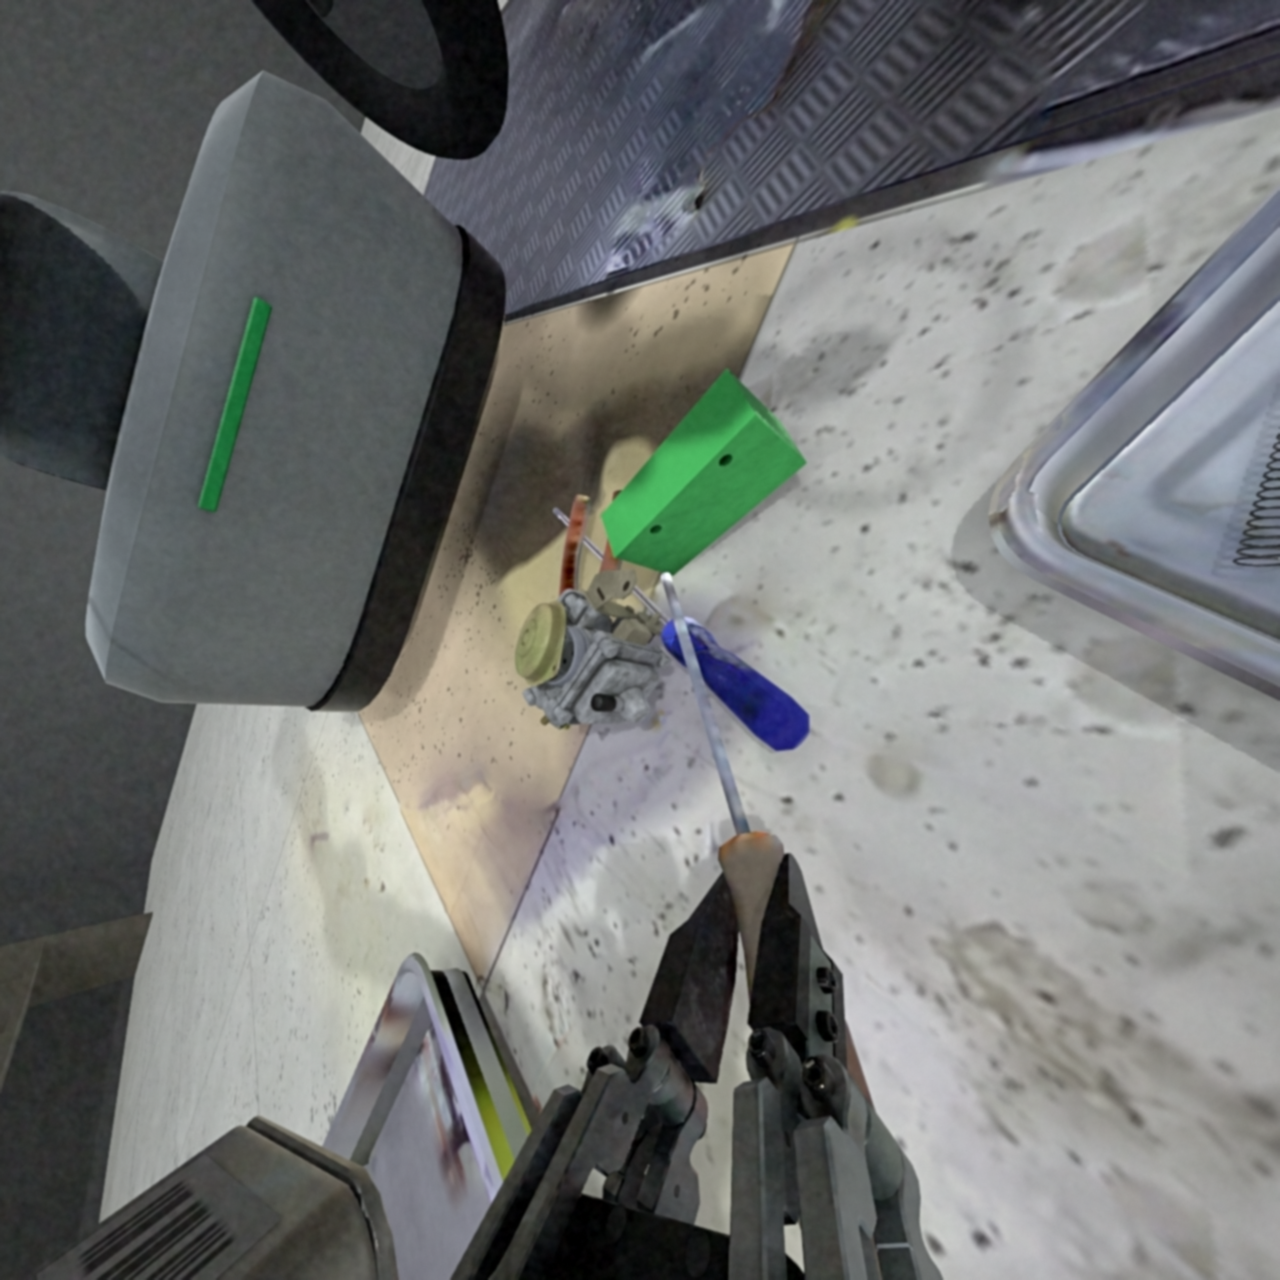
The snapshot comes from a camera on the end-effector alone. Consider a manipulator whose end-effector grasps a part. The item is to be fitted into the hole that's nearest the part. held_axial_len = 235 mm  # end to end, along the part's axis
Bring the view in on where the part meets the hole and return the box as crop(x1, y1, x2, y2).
crop(560, 470, 710, 620)
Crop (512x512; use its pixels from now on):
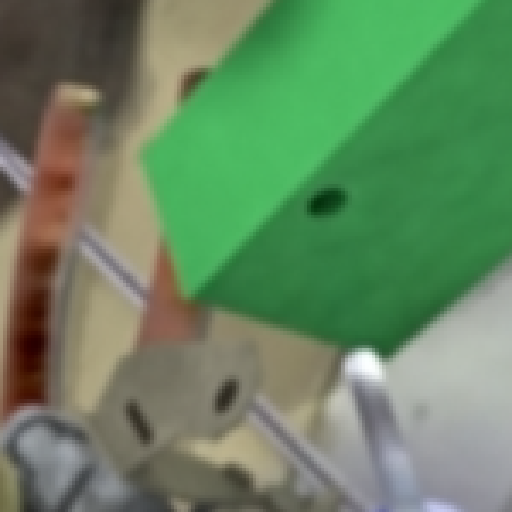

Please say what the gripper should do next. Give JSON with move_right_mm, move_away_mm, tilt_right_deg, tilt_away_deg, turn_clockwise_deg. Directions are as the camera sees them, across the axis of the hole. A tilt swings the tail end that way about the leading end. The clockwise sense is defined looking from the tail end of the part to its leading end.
{"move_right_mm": 4.1, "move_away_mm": -8.0, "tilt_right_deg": 4, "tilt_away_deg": 9, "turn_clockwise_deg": 0}

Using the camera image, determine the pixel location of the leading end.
x=359, y=359

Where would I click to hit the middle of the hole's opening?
x=327, y=202

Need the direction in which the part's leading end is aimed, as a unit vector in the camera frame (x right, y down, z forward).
[-0.17, -0.83, 0.53]

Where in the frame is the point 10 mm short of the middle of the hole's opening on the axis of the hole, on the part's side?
x=344, y=248

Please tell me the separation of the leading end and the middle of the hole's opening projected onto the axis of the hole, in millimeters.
25.9 mm

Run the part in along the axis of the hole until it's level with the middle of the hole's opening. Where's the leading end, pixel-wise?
x=315, y=239

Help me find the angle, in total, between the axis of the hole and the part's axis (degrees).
9 degrees
